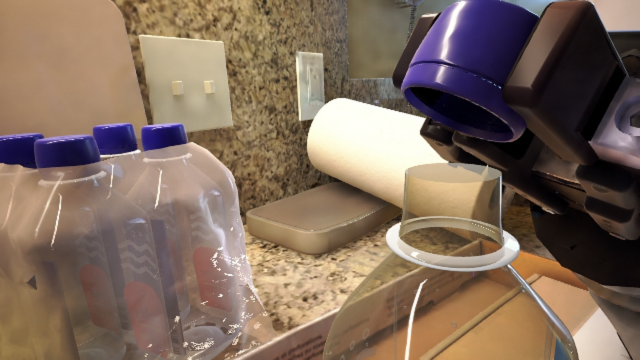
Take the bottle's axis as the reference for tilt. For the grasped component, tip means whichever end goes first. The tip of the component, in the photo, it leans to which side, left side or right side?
left

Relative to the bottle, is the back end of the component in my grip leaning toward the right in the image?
Yes

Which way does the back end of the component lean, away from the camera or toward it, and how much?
Away from the camera, 21 degrees.

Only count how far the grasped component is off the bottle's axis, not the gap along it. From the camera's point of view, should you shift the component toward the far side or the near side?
The far side

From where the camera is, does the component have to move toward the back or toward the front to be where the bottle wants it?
back

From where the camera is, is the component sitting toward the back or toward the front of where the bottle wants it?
front
